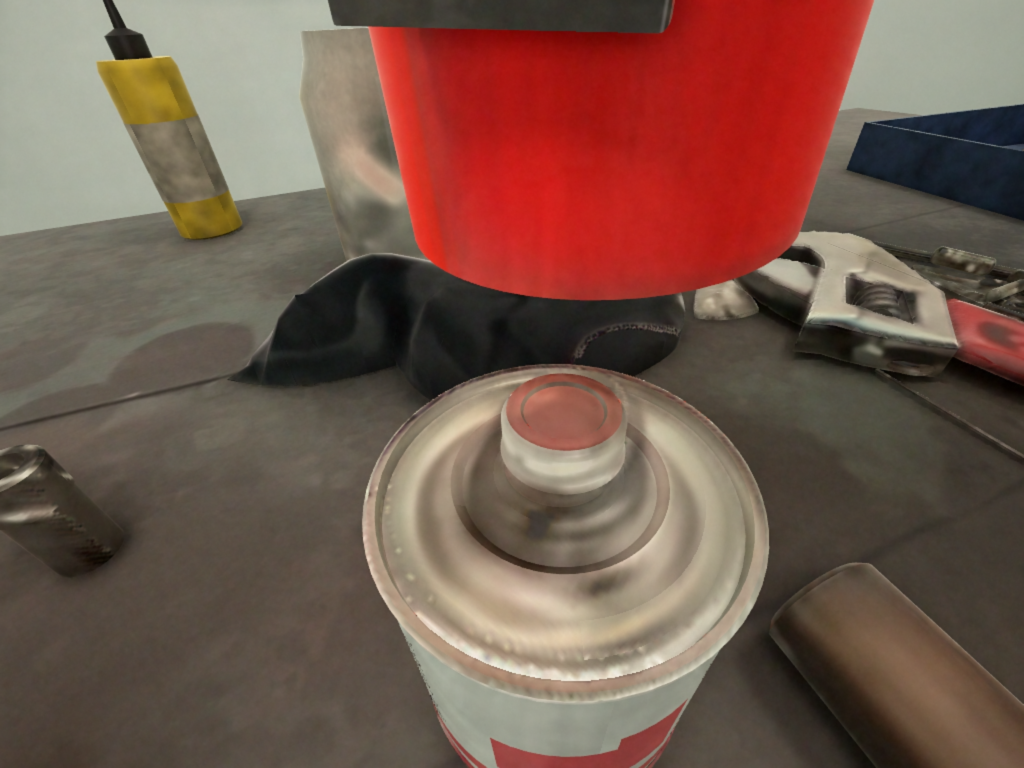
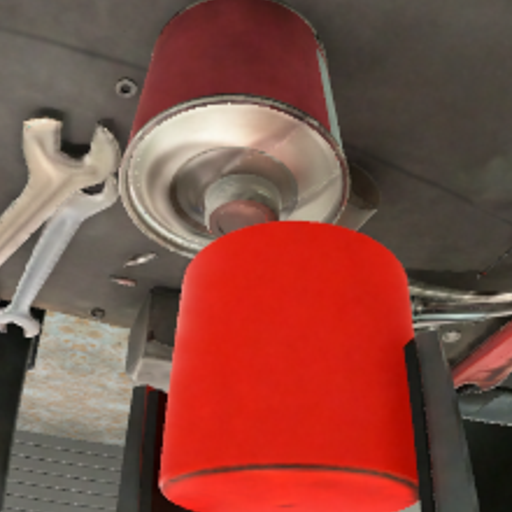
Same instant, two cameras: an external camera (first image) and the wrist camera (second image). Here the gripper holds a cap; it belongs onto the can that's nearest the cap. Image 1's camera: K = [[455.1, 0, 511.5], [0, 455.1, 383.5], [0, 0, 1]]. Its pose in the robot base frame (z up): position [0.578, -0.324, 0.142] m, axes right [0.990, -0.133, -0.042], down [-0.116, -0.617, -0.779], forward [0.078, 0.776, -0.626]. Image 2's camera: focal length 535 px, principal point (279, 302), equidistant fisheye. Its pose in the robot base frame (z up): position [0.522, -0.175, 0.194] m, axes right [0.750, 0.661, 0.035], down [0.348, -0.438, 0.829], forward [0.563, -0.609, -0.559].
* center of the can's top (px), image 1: (563, 408)
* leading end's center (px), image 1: (595, 205)
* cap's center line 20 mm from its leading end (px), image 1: (601, 46)
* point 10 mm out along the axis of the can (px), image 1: (564, 361)
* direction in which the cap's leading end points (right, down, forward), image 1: [0.09, 0.75, 0.65]
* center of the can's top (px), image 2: (242, 223)
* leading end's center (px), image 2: (295, 298)
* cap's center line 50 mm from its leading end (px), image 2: (293, 497)
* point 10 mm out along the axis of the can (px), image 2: (242, 250)
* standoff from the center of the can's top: 29.9 mm
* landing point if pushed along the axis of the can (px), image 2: (289, 211)
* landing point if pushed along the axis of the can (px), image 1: (584, 361)
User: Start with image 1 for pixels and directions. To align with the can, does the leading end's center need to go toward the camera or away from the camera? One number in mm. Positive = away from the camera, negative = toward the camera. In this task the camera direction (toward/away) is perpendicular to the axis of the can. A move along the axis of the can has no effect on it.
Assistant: -14.0
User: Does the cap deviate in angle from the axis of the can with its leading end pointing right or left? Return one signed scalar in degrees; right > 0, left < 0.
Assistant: 2
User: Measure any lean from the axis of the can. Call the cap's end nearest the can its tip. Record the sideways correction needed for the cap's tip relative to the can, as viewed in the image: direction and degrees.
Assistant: Left, 2°
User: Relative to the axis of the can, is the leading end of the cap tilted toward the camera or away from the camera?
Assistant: away
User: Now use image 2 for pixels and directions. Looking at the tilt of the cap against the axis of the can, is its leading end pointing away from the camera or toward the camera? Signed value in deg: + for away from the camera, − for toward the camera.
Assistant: 0
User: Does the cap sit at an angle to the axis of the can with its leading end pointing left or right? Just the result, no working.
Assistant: right
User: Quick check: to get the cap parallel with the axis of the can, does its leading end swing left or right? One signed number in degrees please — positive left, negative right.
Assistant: 3
